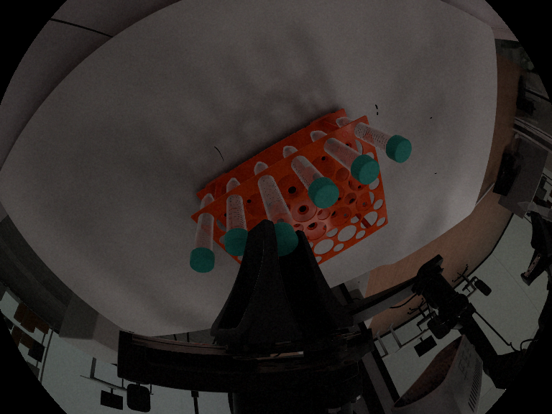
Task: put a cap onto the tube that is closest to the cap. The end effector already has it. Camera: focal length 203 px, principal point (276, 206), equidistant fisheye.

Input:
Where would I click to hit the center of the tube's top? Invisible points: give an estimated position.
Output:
(281, 221)
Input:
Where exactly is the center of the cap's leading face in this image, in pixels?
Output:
(278, 235)
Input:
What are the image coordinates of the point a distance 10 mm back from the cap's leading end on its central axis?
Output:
(283, 244)
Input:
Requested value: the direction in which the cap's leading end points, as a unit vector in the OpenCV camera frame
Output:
[-0.30, -0.52, 0.80]
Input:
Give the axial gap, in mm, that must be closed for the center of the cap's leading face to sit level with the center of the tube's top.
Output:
12 mm
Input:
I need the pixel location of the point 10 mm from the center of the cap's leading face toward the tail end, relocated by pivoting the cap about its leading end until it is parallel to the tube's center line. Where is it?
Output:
(282, 245)
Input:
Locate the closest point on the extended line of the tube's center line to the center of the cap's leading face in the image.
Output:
(285, 231)
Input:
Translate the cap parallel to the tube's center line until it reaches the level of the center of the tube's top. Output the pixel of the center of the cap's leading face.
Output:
(275, 224)
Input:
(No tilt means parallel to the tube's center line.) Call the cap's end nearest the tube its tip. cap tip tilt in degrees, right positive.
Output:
-5
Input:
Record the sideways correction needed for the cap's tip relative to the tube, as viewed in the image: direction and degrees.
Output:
Right, 5°
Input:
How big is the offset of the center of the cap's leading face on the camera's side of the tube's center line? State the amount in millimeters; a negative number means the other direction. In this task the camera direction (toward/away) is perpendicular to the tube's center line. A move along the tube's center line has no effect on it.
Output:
-1
